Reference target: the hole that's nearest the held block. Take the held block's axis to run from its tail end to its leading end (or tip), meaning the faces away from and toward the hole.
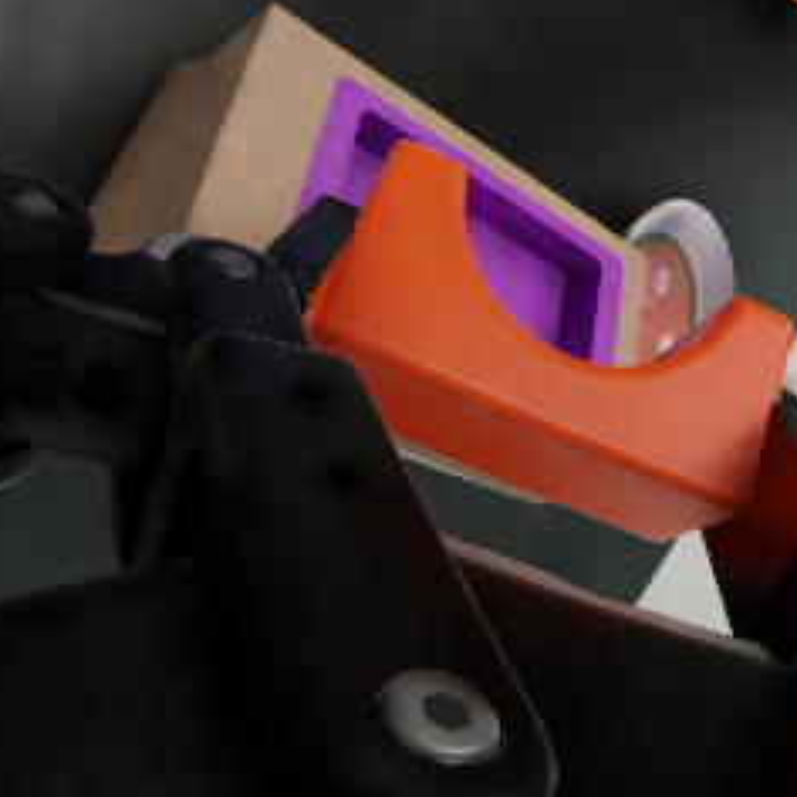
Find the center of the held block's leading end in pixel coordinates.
(512,386)
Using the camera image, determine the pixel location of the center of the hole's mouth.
(478,265)
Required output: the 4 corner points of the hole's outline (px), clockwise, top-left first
(363,105), (602,261), (584,409), (316,270)
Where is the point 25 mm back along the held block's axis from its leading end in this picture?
(564,333)
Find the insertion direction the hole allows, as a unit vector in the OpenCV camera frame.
[-0.72, 0.26, 0.64]
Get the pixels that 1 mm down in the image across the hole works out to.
5.2
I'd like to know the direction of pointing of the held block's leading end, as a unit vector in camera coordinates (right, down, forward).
[-0.32, 0.39, 0.86]
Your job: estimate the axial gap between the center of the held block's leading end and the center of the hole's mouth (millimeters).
26.1 mm
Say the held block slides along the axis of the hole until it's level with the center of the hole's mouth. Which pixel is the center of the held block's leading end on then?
(408,413)
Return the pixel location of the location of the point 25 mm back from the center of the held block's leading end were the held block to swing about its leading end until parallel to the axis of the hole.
(638,353)
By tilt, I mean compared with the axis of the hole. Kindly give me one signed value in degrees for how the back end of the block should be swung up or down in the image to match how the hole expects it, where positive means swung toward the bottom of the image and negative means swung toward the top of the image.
+14°
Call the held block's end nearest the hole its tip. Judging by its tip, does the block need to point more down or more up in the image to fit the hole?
up
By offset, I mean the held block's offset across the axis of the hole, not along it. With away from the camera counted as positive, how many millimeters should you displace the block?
27.8 mm
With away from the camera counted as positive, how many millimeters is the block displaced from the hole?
-27.8 mm
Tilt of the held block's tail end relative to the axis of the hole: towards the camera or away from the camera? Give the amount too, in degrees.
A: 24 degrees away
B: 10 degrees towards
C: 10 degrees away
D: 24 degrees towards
D
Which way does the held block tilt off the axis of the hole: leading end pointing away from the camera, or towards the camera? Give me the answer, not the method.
away
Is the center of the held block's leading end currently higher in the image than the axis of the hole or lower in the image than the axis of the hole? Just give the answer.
lower
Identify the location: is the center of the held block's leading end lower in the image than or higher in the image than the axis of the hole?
lower
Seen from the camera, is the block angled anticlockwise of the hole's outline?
No
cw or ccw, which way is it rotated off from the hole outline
cw
